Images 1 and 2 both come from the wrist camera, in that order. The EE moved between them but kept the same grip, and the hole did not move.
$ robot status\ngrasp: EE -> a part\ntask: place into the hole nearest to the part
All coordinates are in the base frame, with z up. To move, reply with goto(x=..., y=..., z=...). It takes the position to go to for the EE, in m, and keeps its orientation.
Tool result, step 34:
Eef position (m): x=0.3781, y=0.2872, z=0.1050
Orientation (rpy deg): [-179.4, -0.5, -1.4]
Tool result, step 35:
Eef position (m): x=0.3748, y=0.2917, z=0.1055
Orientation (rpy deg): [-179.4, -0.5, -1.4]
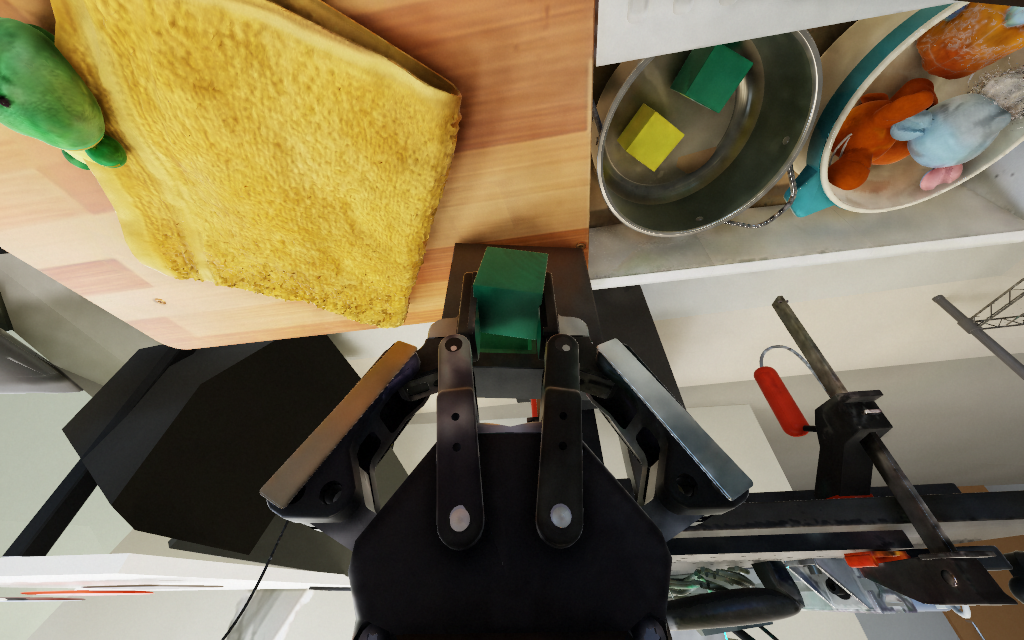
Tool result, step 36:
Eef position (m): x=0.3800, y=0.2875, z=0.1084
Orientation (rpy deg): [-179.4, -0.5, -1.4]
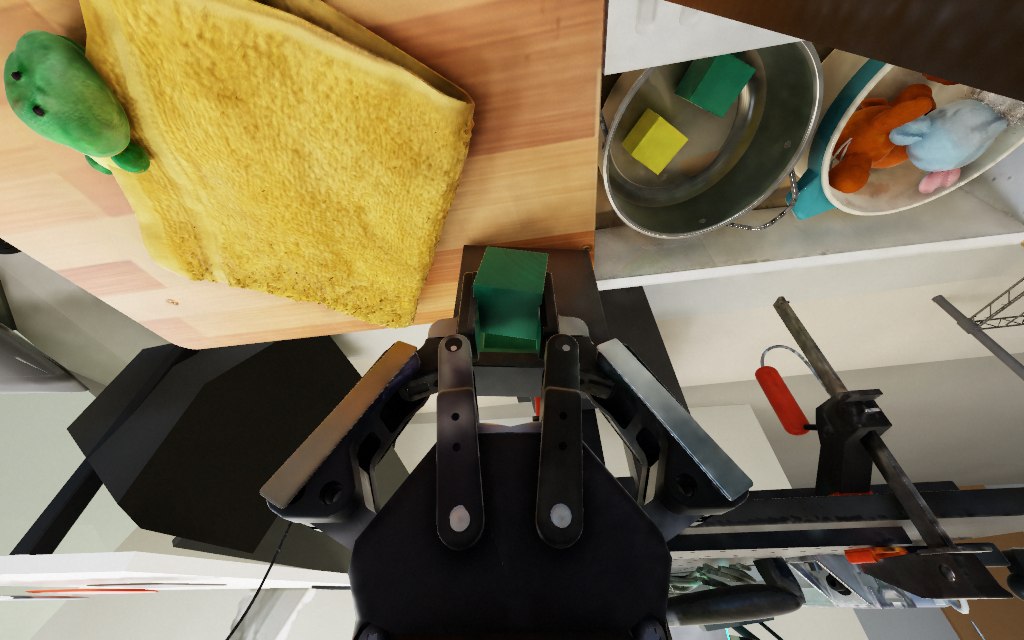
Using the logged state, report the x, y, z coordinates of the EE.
x=0.3800, y=0.2875, z=0.1084
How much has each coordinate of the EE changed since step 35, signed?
x=0.0052, y=-0.0042, z=0.0029
